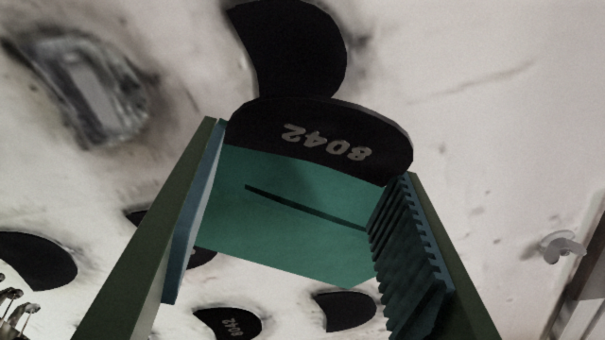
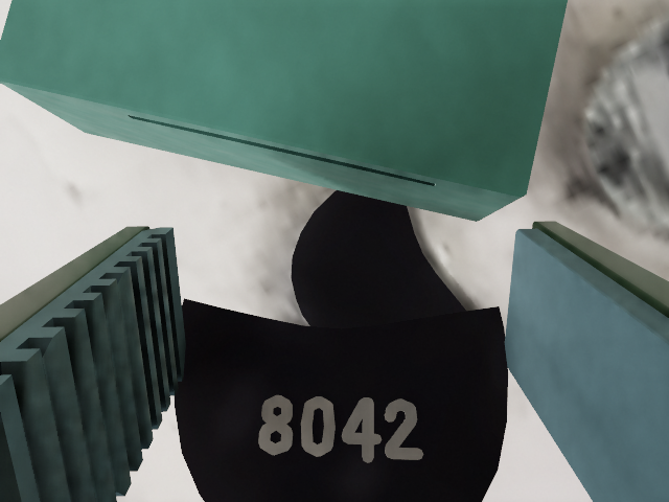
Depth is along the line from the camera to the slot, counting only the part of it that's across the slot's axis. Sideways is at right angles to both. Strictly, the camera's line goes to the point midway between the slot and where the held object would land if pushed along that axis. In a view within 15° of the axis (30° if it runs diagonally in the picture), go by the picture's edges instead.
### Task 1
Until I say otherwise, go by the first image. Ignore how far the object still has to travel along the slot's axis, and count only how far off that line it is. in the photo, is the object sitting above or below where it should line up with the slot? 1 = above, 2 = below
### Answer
1
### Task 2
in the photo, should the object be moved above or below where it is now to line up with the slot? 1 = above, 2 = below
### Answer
2
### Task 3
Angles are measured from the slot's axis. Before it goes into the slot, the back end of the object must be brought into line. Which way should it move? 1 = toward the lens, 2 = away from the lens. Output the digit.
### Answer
2
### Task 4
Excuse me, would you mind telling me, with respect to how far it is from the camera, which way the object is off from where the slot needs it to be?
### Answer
Too near the camera
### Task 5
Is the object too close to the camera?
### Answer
Yes.
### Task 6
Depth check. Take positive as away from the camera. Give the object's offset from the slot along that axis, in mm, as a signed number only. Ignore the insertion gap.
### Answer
-9.5
